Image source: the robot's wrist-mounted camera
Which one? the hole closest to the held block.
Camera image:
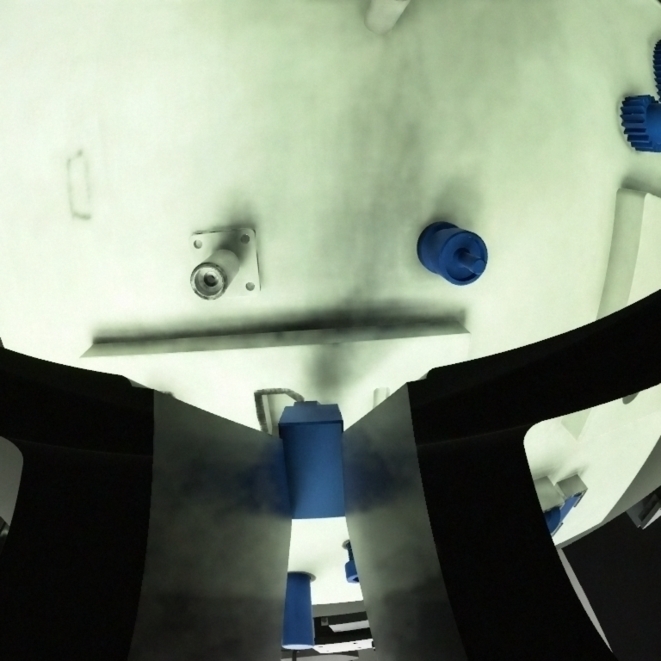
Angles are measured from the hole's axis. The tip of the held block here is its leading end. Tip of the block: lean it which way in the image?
Left
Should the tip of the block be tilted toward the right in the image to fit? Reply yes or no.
no
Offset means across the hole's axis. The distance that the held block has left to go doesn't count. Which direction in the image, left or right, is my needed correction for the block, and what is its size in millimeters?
Left, 9 mm
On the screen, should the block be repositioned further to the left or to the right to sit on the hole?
It should be repositioned further to the left.
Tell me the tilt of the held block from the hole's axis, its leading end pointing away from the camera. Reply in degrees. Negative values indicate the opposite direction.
+25
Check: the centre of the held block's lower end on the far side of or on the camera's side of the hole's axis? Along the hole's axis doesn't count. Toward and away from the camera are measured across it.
Camera's side
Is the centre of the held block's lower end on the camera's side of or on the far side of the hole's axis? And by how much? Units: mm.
4 mm to the camera's side
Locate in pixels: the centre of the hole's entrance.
(283, 420)
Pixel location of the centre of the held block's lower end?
(314, 434)
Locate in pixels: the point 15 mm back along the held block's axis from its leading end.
(314, 455)
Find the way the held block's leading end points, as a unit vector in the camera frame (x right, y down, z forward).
[-0.05, 0.01, 1.00]
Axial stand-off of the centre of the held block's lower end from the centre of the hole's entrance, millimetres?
11 mm
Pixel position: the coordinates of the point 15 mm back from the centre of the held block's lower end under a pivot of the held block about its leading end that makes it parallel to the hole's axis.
(317, 478)
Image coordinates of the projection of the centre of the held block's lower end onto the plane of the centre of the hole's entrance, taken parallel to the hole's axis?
(312, 409)
